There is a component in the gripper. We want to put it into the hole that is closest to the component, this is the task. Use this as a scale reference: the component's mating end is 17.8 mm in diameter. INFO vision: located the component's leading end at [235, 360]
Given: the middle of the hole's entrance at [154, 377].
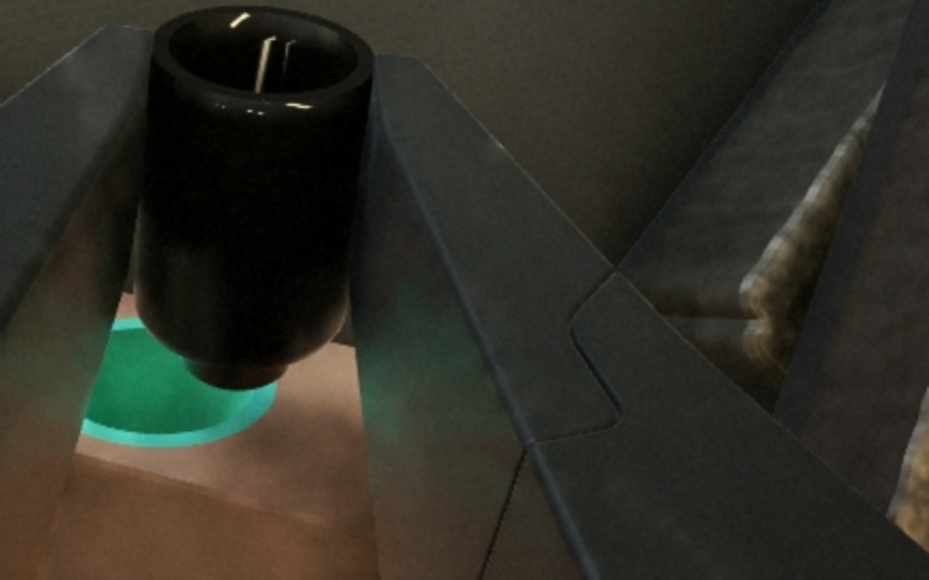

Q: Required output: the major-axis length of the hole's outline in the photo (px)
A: 204 px
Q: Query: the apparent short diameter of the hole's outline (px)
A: 106 px
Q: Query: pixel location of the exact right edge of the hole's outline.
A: [255, 385]
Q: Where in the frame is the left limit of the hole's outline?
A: [51, 370]
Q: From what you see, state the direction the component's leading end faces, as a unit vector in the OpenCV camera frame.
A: [-0.12, 0.90, 0.42]
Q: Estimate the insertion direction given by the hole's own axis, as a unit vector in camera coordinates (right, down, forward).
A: [-0.12, 0.94, 0.32]
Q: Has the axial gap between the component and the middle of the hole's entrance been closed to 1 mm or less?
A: No
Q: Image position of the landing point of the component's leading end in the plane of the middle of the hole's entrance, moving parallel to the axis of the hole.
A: [228, 427]
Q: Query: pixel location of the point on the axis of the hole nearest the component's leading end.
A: [159, 312]
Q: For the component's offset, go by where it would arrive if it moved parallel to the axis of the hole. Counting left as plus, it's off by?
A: -7 mm
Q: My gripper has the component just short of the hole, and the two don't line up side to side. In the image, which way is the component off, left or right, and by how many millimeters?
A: Right, 7 mm
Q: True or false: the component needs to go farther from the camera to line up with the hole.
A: True
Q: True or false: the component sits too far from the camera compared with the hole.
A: False
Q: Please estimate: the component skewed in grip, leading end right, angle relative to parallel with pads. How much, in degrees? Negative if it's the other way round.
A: 1
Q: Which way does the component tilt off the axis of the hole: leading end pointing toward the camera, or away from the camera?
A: Away
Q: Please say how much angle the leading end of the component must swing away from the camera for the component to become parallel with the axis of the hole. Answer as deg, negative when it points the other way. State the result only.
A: -6
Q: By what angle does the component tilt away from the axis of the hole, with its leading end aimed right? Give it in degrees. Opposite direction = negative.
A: 1
